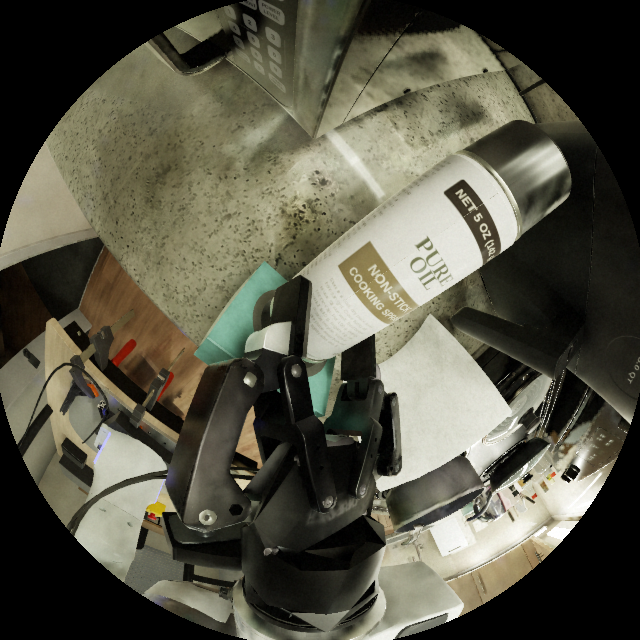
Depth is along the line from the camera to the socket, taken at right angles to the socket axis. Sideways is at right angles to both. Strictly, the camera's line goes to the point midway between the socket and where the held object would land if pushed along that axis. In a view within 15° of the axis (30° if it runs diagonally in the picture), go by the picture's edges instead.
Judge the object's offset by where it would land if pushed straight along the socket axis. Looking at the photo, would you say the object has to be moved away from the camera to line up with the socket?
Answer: Yes
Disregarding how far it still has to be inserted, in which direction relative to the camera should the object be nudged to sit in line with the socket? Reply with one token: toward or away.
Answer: away
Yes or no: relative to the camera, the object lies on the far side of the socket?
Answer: No
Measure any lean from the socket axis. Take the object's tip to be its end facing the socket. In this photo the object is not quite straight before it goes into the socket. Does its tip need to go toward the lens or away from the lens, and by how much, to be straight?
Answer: Away from the lens, 4°
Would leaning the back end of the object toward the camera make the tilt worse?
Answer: No
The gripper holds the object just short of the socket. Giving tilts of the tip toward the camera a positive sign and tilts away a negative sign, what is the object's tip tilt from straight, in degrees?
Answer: +4°
